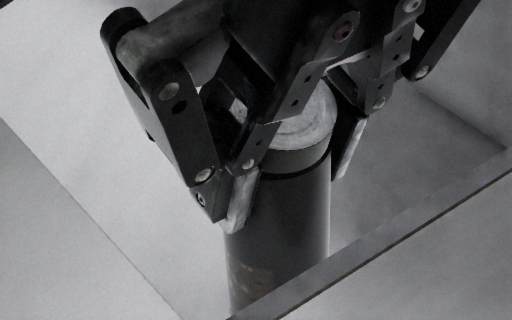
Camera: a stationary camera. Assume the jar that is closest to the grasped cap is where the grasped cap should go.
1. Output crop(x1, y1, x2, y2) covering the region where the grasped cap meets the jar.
crop(140, 0, 370, 230)
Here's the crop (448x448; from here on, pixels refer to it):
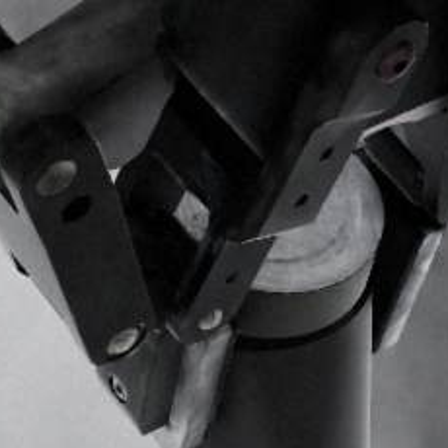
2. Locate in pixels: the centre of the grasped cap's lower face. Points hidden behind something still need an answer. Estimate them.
(255, 247)
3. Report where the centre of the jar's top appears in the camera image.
(258, 275)
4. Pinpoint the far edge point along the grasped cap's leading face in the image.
(256, 164)
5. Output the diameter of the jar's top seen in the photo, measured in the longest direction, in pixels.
226 px
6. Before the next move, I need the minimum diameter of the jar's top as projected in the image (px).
144 px
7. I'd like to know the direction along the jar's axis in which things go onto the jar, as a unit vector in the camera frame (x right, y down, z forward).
[0.04, 0.76, 0.65]
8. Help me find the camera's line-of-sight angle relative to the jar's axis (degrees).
50°
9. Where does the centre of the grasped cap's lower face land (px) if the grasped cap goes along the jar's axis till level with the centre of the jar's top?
(256, 276)
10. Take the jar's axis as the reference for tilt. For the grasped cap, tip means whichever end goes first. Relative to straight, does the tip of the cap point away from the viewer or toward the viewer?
away
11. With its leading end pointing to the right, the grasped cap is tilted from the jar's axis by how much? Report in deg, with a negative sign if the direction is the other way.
-11
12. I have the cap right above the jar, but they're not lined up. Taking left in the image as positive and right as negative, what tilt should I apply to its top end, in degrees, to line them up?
11°
